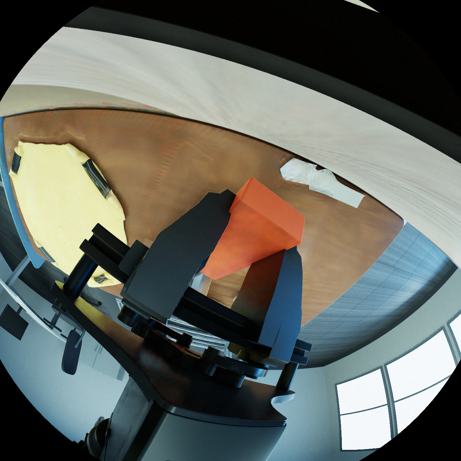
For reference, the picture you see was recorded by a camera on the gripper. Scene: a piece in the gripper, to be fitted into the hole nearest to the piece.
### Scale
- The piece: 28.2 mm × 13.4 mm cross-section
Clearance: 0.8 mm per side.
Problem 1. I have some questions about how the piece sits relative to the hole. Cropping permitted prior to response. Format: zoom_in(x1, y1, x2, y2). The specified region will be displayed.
zoom_in(120, 170, 280, 330)
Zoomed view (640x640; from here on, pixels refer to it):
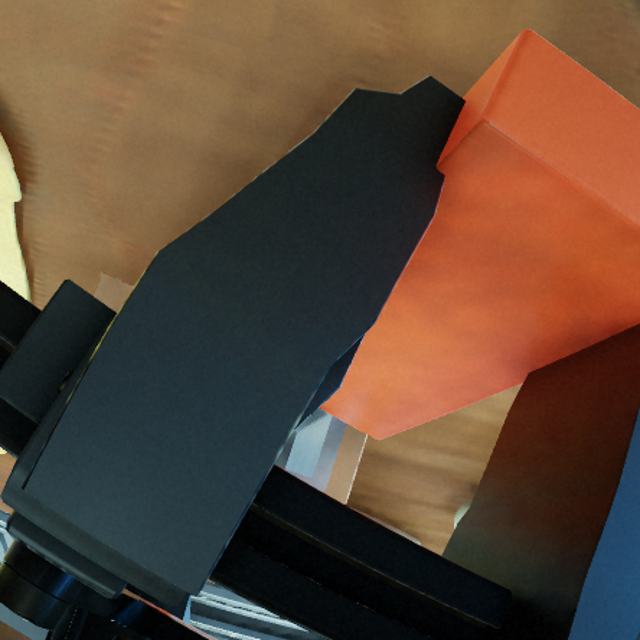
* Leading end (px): (329, 376)
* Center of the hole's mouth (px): (254, 417)
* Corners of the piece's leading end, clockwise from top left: (280, 310), (405, 382), (379, 441), (248, 368)
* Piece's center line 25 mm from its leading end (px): (377, 342)
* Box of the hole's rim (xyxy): [171, 354, 334, 478]
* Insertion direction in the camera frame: [-0.39, 0.36, 0.85]
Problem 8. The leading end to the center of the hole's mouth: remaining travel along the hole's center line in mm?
Unclear when looking along the axis: probably 5 to 21 mm. A look from the side would settle it.
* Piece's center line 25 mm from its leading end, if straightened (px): (368, 345)
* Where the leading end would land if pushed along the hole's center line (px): (315, 387)
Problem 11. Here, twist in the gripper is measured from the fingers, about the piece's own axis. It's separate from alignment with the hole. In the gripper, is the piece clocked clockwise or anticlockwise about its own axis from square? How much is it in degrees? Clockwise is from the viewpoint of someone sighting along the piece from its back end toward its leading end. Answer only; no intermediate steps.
2.4 degrees anticlockwise
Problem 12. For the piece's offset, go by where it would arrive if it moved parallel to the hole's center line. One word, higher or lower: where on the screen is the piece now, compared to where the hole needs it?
higher
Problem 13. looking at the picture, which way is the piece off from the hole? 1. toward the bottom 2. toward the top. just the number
2
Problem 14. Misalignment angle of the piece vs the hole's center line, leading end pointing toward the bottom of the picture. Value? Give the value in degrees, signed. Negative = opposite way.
1.7
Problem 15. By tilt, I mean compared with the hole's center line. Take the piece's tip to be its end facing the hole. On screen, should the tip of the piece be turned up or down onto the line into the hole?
up
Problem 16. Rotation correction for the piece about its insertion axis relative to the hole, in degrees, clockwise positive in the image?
-7.3
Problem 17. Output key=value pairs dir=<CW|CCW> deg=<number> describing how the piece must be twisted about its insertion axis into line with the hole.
dir=CCW deg=7.3
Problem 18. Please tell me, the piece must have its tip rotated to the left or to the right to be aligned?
To the right.
